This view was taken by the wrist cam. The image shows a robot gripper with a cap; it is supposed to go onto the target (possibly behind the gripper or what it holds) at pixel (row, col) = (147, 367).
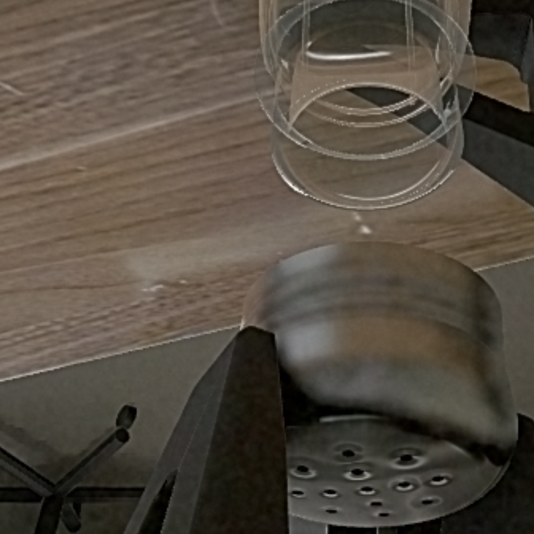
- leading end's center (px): [372, 321]
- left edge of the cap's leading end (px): [243, 321]
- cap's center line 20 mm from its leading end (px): [367, 476]
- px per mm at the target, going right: 6.5
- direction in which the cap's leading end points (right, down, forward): [-0.01, -0.67, 0.74]
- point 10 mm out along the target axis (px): [368, 196]
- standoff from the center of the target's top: 30.1 mm
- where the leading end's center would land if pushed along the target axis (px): [368, 155]
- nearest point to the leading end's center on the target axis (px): [371, 314]
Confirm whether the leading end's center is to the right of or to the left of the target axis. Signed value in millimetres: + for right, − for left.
0.1
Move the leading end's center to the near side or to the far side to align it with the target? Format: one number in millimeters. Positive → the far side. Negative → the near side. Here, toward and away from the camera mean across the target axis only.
-1.8
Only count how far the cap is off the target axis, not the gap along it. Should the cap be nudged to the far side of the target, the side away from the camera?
No
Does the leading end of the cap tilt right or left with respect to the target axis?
right
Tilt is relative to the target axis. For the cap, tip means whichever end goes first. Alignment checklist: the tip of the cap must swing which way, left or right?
left
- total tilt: 3 degrees
